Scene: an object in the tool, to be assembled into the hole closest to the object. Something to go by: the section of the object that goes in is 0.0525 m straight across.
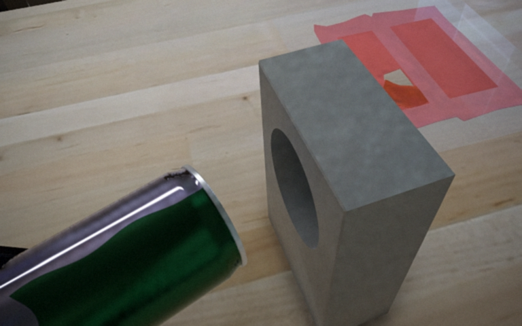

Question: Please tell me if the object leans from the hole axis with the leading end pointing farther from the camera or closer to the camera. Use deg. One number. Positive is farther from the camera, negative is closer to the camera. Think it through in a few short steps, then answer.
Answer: If it were straight, the object would be seen about 88° from end-on
It's seen about 81° from end-on
Its tail end leans 88 - 81 = 7° closer to the camera, so its leading end points farther from the camera
So: 7
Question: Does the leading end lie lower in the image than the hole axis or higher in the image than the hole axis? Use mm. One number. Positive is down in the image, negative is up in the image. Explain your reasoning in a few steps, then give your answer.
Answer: Leading end at [215, 214], hole at [292, 188]
Gap along the axis ≈ 36.5 mm
Pushed straight in, it lands at [292, 189]
Its miss has a component of 1.1 px down in the image
Scale that way ≈ 2.23 px/mm
Offset = 1.1 / 2.23 = 0.5 mm
So: 0.5
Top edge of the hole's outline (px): [273, 129]
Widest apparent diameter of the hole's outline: 127 px
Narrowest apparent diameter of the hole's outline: 29 px
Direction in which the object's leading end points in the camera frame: [0.82, -0.49, 0.31]
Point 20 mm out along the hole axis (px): [250, 202]
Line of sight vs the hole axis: 77 degrees
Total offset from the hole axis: 0.5 mm
